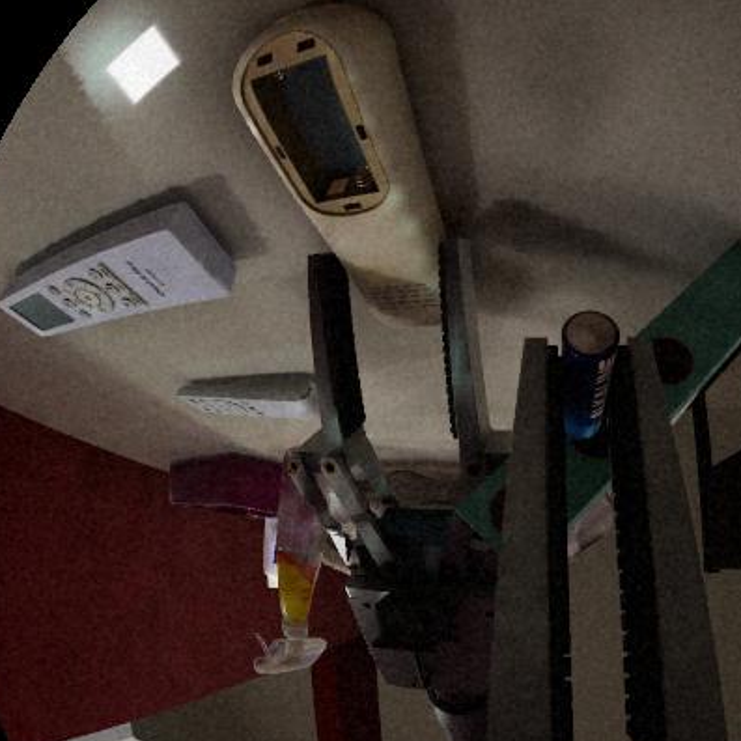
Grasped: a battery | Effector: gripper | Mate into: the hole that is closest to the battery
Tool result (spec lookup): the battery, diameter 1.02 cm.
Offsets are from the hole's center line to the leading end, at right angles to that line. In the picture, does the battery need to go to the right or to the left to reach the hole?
It needs to go to the right.

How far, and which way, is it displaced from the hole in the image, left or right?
5.3 mm left

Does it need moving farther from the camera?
Yes.

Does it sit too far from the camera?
No.

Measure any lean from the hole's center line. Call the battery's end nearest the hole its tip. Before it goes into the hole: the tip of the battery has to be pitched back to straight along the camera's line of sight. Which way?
Away from the lens

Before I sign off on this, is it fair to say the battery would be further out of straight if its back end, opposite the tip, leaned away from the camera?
Yes
